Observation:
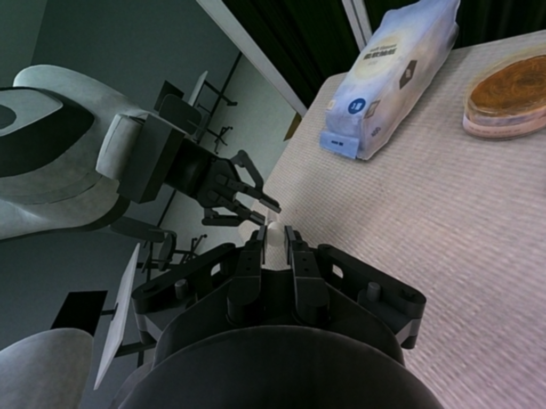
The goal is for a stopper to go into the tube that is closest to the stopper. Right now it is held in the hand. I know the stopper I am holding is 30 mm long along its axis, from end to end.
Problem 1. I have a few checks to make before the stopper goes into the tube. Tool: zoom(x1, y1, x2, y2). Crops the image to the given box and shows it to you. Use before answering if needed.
zoom(230, 170, 330, 270)
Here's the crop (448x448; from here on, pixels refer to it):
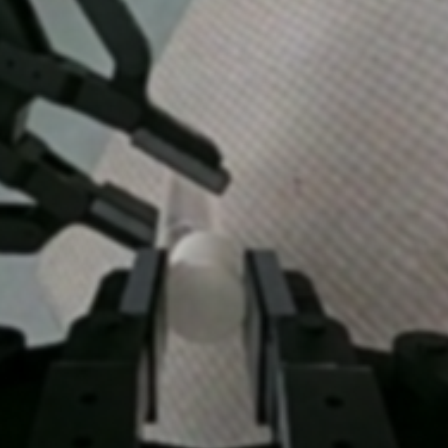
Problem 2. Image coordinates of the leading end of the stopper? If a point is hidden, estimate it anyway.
(203, 259)
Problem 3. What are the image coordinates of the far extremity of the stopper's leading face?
(204, 289)
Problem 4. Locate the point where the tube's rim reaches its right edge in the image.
(220, 253)
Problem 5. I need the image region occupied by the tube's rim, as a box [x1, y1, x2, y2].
[158, 225, 220, 284]
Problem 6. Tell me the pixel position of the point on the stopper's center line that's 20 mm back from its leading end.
(203, 288)
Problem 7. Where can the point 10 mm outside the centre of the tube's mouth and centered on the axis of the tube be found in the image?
(190, 267)
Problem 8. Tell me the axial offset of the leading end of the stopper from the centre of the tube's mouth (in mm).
16.9
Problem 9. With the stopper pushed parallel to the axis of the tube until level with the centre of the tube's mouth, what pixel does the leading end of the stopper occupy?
(201, 239)
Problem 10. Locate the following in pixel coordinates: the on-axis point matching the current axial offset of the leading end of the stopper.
(190, 276)
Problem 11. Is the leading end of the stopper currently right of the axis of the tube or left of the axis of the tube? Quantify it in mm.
3.6 mm right
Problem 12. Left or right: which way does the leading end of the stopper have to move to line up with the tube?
left
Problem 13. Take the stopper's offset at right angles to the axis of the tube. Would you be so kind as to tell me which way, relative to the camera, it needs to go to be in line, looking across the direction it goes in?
Away from the camera
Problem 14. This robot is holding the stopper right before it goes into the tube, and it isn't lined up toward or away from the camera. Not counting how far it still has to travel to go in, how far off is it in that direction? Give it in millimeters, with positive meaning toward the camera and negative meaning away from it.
+4.3 mm
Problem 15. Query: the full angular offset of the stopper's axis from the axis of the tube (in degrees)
1
